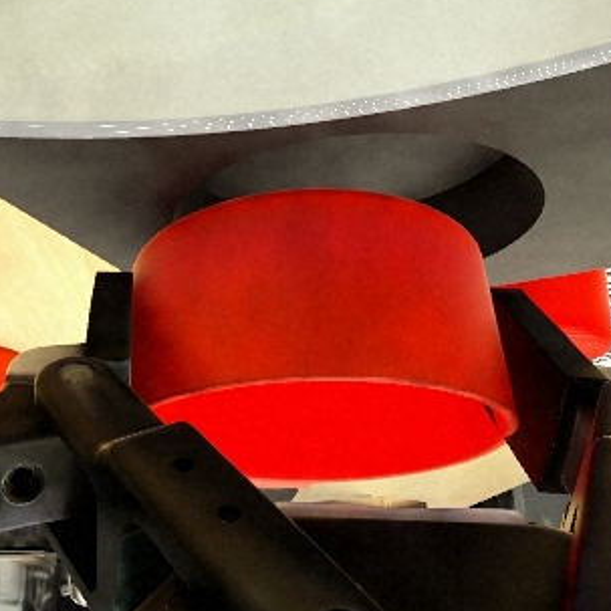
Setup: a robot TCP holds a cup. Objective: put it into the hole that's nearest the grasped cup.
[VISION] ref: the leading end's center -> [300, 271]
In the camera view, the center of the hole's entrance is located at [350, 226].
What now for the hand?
Swing the cup's rear end 4 degrees away from the camera, pivoting on its leading end. Move the cup 11.0 mm right and 4.0 mm away from the camera. Then push it straight in.
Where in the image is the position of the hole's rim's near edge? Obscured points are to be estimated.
[350, 134]
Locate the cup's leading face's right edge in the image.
[475, 259]
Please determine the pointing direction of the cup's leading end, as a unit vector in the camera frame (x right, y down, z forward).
[0.03, -0.88, 0.47]
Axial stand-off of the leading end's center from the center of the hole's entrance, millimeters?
11.2 mm
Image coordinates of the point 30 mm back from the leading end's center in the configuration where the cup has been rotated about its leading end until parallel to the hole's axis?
[308, 415]
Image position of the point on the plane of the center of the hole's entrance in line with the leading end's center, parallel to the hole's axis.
[297, 222]
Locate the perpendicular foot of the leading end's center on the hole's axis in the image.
[354, 275]
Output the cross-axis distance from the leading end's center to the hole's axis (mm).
11.7 mm
